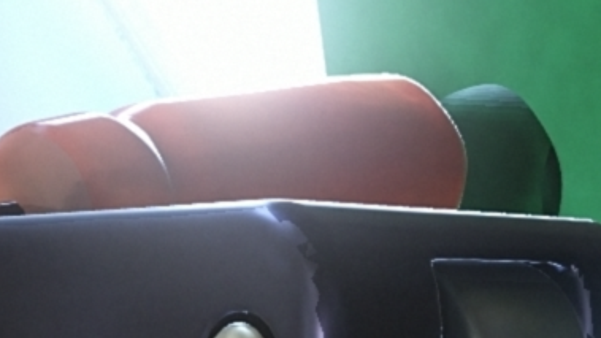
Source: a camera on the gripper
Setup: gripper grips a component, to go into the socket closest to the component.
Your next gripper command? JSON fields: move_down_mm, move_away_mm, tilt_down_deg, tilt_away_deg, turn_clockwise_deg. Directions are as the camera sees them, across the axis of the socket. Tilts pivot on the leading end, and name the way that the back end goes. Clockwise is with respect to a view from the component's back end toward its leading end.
{"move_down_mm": 4.5, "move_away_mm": -9.6, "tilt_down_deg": -5, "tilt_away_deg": 12, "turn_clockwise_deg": 0}

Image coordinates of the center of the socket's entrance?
[479, 191]

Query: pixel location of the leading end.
[397, 166]

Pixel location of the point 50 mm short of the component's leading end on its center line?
[206, 195]

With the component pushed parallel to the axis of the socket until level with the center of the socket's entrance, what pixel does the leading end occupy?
[440, 166]

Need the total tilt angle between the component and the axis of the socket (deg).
13 deg
